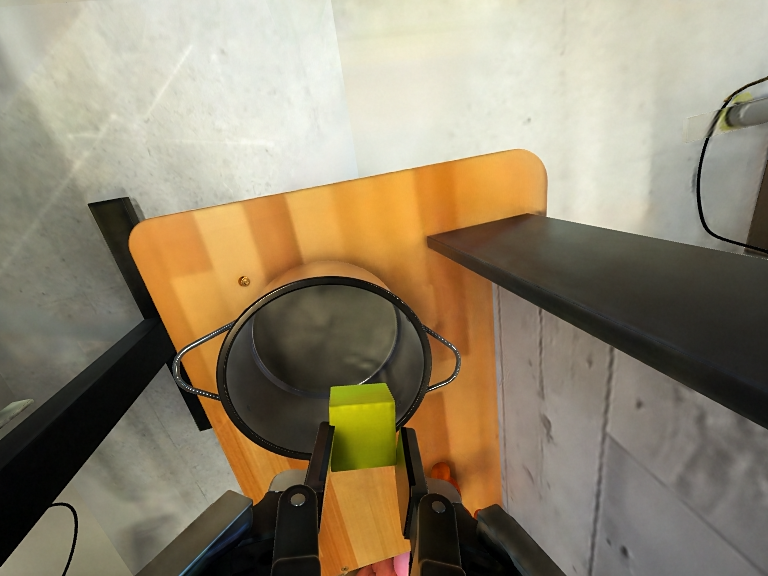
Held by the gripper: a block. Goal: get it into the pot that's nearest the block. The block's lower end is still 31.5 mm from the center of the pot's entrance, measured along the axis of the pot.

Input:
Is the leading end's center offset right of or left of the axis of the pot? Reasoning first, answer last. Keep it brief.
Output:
Leading end at (359, 411), pot at (330, 378)
Gap along the axis ≈ 31.5 mm
Pushed straight in, it lands at (353, 377)
Its miss has a component of 22.4 px right
Scale that way ≈ 1.65 px/mm
Offset = 22.4 / 1.65 = 13.6 mm
Final answer: Right

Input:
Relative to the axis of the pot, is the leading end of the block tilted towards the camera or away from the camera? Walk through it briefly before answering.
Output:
If it were straight, the block would be seen about 40° from end-on
It's seen about 21° from end-on
Its rear end leans 40 - 21 = 19° towards the camera, so its leading end points away from the camera
Final answer: Away

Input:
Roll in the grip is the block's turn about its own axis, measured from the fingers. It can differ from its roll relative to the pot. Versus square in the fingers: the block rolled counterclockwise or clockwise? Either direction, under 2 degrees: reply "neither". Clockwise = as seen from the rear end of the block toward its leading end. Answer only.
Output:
Counterclockwise

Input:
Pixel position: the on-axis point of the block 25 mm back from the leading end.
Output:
(362, 432)

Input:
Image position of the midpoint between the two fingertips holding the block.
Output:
(365, 443)

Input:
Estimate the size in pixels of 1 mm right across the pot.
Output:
1.7

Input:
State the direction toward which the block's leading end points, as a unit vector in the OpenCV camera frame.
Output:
[-0.14, 0.00, 0.99]

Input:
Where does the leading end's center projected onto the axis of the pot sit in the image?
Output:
(333, 413)
